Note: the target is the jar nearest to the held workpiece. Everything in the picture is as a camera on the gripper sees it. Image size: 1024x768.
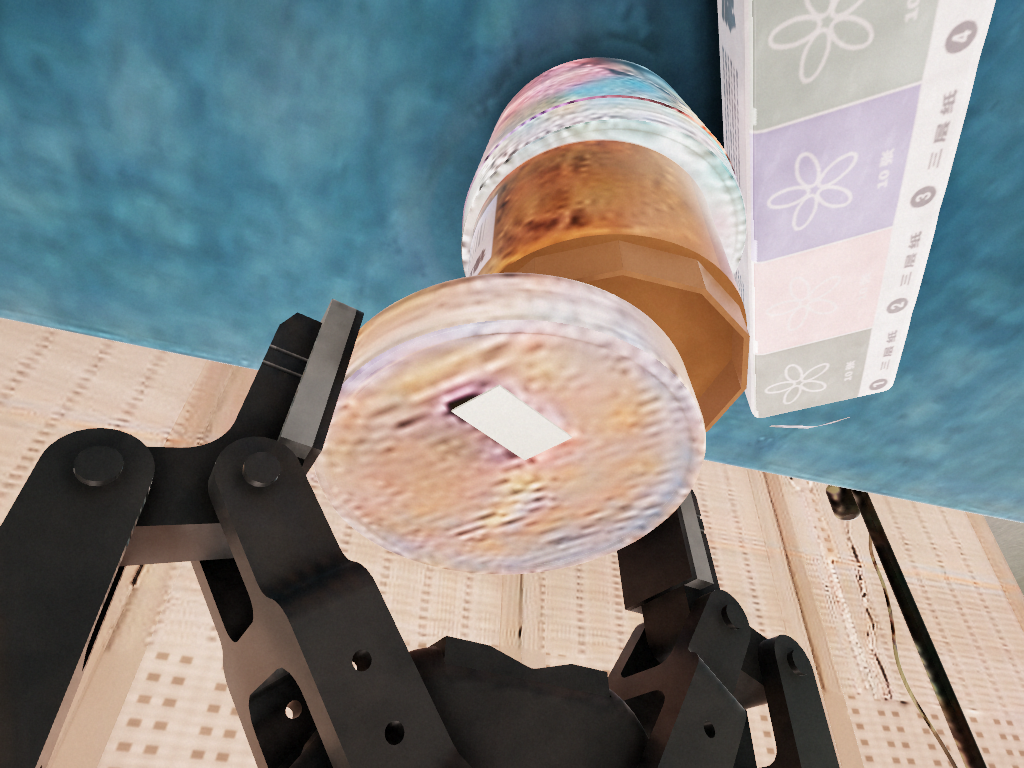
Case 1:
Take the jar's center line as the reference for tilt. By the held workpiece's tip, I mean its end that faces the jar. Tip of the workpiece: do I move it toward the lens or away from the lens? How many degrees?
Toward the lens, 6°
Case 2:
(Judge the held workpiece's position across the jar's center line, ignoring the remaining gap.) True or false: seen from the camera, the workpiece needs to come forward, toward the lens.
False
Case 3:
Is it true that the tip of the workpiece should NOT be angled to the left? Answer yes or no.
yes
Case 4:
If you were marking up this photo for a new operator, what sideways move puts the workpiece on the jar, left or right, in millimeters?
Right, 23.7 mm
